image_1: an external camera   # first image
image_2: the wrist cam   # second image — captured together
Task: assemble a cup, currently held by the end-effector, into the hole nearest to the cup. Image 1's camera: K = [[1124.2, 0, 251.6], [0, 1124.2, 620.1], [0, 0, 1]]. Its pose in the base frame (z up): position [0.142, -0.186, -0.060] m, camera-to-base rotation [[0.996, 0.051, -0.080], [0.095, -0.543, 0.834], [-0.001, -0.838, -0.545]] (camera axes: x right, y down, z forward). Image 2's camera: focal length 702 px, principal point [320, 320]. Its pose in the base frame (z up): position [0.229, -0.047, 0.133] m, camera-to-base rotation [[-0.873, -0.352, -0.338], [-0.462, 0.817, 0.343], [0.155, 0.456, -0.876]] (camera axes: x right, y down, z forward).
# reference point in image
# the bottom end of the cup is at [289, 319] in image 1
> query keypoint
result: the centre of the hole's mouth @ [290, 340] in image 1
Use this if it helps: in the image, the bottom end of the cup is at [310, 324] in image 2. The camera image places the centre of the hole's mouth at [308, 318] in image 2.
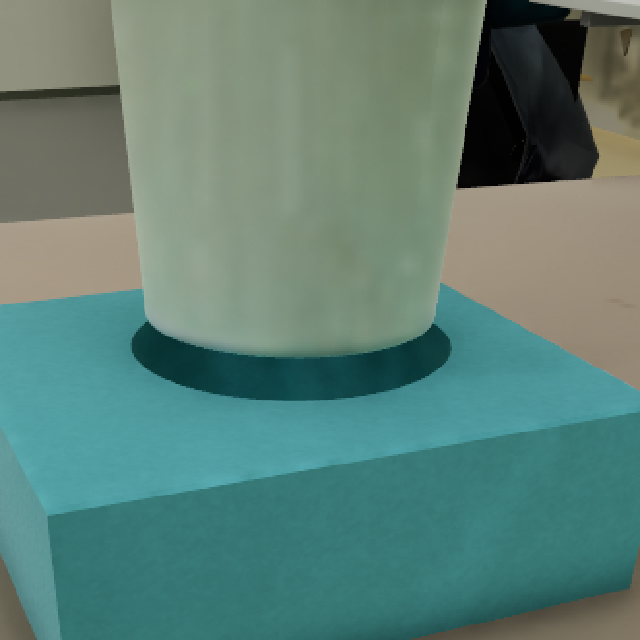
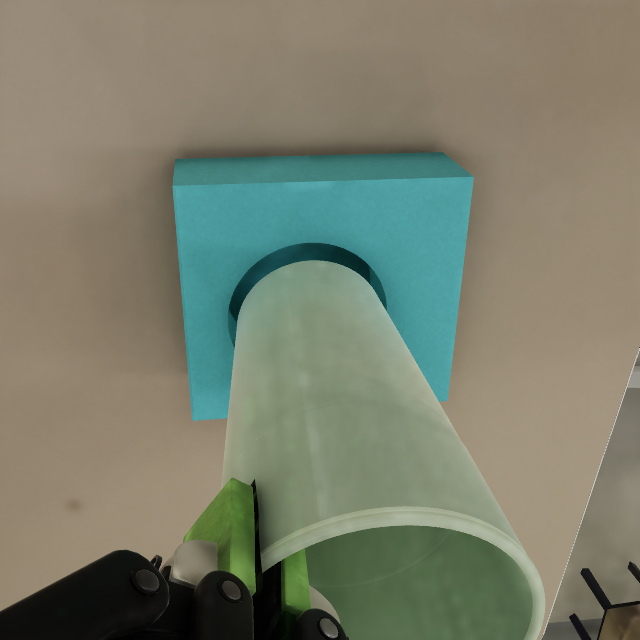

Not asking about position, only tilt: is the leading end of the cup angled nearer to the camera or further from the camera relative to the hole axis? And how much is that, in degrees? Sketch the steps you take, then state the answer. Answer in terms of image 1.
If it were straight, the cup would be seen about 72° from end-on
It's seen about 76° from end-on
Its rear end leans 76 - 72 = 4° further from the camera, so its leading end points nearer to the camera
Final answer: 4° nearer
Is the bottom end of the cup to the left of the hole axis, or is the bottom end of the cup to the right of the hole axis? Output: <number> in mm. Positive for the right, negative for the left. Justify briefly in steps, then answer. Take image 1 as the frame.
Leading end at [289, 319], hole at [290, 340]
Gap along the axis ≈ 4.6 mm
Pushed straight in, it lands at [289, 339]
Its miss has a component of 1.4 px to the left
Scale that way ≈ 4.38 px/mm
Offset = 1.4 / 4.38 = 0.3 mm
Final answer: -0.3
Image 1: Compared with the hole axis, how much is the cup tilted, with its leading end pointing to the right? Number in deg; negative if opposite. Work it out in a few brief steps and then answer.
Leading end at [289, 319]
50 mm back along its center line: [295, 74]
If it were straight, that would be at [293, 76]
The difference has a component of 2.0 px to the right
At about 4.92 px/mm, that's 2.0 / 4.92 = 0.4 mm
Its rear end leans asin(0.4 / 50) = 0° that way
Final answer: 0
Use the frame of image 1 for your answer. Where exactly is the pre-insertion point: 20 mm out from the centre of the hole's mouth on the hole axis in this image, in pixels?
[292, 251]
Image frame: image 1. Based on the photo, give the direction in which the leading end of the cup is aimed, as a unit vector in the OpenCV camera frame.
[-0.01, 0.87, 0.49]
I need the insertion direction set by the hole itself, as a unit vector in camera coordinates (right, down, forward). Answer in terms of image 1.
[0.00, 0.84, 0.55]
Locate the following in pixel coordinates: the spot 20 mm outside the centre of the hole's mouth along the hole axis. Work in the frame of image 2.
[315, 339]
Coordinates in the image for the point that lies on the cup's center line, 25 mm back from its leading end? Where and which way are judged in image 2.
[316, 354]
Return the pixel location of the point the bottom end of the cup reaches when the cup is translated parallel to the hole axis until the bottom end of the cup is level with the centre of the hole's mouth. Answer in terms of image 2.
[308, 319]
